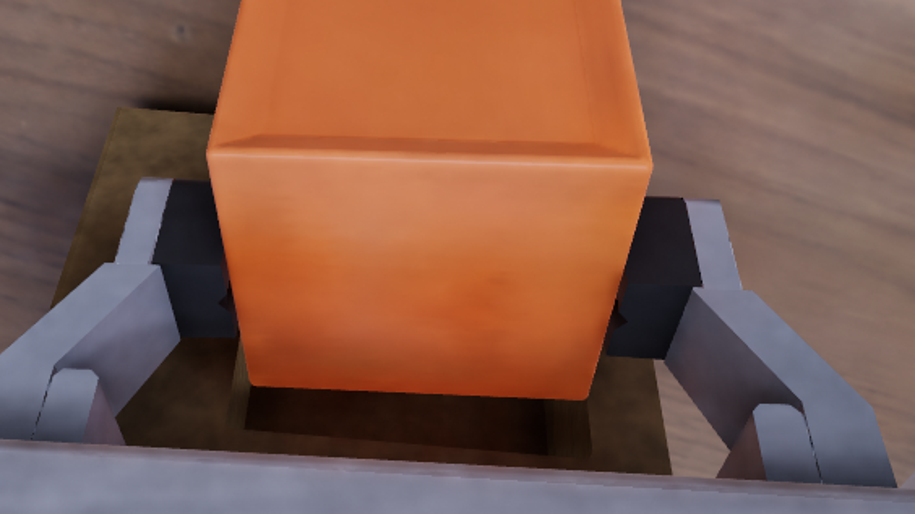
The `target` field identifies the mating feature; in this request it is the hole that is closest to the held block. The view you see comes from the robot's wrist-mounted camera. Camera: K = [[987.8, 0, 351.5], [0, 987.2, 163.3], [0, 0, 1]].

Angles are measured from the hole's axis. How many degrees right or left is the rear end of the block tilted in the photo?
4.5° left.

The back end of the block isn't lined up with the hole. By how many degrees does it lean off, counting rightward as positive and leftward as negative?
-4.5°

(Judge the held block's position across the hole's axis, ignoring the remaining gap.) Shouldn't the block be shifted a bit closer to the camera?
Yes

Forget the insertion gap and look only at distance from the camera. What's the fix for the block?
Move it toward the camera.

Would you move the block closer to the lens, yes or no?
Yes
